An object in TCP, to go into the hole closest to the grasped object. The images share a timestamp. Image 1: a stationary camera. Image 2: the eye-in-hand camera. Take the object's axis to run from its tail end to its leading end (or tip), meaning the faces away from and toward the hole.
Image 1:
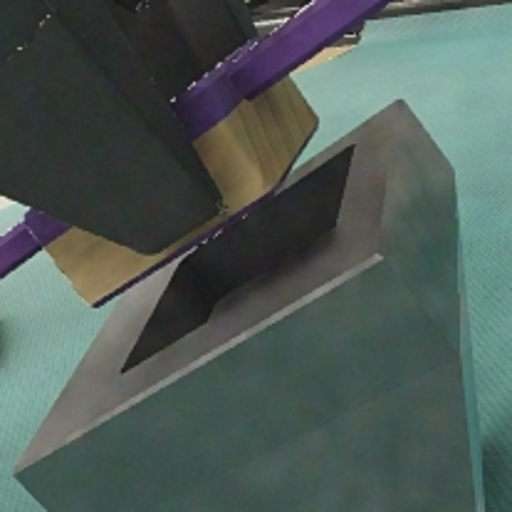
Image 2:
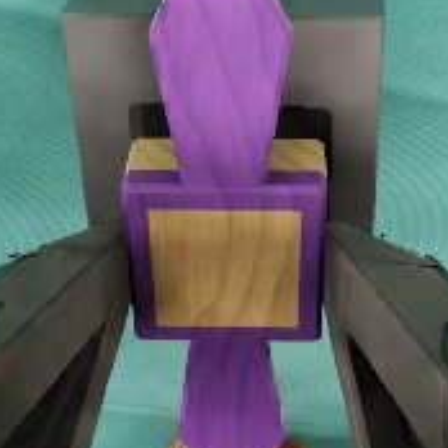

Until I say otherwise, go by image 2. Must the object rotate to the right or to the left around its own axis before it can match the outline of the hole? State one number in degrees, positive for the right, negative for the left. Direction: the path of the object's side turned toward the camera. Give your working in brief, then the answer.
Across its leading end, its midline runs from [139, 213] to [320, 214]
Matched to the hole, that would run from [139, 214] to [320, 213]
So it's rolled about 1° to the right
Final answer: -1
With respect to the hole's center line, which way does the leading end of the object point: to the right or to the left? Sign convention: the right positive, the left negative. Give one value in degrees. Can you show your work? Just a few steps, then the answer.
Leading end at [229, 214]
10 mm back along its center line: [227, 248]
If it were straight, that would be at [222, 247]
The difference has a component of 5.1 px to the right
At about 6.09 px/mm, that's 5.1 / 6.09 = 0.8 mm
Its tail end leans asin(0.8 / 10) = 5° that way, so its leading end points to the left
Final answer: -5
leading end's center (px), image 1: [212, 215]
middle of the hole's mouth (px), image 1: [241, 253]
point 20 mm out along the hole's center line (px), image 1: [150, 143]
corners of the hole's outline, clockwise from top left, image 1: [181, 259], [356, 141], [331, 246], [116, 378]
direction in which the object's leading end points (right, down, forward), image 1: [0.60, 0.78, 0.17]
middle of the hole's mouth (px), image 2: [231, 192]
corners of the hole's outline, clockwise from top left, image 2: [127, 102], [332, 107], [328, 275], [143, 267]
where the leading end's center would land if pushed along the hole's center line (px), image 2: [234, 193]
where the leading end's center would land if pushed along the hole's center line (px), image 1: [242, 252]
